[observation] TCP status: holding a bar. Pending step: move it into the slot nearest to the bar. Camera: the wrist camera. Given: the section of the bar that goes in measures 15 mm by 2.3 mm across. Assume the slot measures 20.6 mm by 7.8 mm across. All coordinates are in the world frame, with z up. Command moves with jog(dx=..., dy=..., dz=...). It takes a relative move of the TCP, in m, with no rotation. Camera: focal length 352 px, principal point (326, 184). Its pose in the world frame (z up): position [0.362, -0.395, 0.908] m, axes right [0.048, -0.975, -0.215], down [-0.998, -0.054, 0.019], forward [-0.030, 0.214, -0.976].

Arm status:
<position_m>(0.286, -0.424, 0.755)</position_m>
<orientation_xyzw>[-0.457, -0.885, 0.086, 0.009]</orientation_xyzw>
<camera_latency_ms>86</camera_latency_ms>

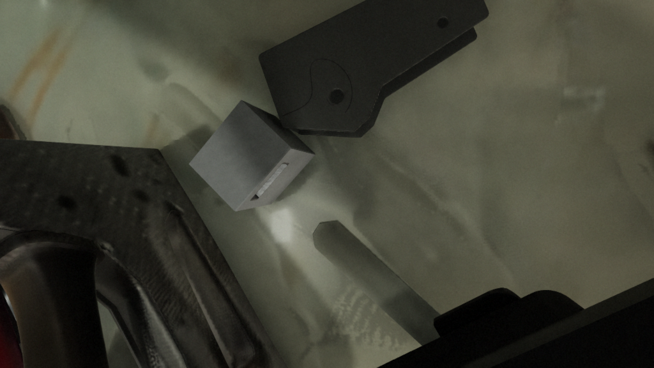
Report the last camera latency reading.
86 ms
